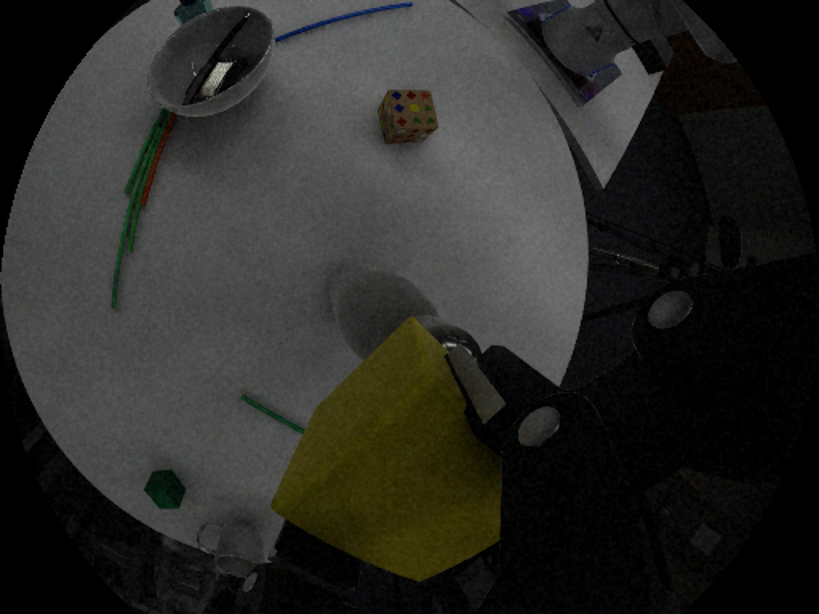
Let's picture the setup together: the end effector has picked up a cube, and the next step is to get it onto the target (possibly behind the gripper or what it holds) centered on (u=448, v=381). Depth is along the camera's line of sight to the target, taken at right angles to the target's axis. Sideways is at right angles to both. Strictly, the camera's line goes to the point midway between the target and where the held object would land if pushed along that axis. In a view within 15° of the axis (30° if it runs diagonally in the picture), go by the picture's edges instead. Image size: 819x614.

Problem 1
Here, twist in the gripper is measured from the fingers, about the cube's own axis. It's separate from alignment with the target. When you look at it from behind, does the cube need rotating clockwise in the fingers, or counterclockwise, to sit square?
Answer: clockwise
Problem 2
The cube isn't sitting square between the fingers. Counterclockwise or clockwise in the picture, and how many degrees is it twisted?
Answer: Counterclockwise, 2°
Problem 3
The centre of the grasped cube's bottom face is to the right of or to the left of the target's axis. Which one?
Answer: Left
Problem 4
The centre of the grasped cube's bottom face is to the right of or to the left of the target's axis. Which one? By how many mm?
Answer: Left, 18.1 mm
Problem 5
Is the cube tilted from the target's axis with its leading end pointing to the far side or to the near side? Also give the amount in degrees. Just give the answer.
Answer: Far side, 11°
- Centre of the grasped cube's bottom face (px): [409, 408]
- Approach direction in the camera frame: [-0.32, -0.20, 0.93]
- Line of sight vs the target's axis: 38°
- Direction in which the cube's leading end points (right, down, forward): [-0.06, -0.16, 0.99]
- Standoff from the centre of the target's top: 10.1 mm
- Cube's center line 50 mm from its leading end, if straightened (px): [480, 512]
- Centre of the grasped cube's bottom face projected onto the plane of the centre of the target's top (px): [401, 395]
